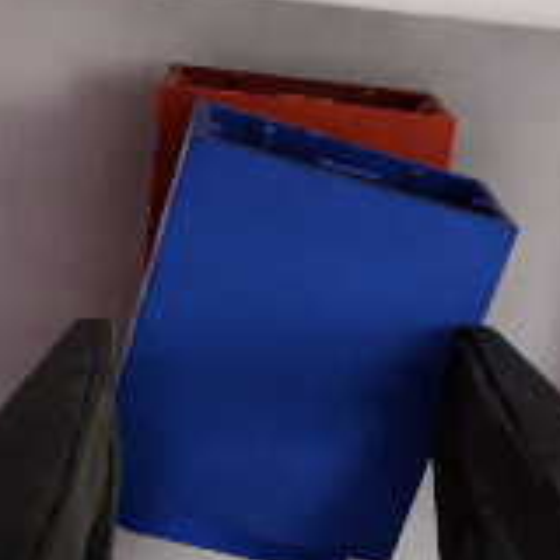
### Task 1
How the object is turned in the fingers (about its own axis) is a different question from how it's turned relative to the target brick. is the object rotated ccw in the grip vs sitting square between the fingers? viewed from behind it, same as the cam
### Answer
no

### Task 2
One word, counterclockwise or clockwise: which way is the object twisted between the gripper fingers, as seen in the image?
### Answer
clockwise

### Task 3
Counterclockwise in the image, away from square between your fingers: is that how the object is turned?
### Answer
No

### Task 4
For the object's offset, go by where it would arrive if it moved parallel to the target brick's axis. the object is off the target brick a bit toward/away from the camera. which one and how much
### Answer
away, 2.8 mm

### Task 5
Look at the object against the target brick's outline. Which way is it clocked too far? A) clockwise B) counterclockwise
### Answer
A
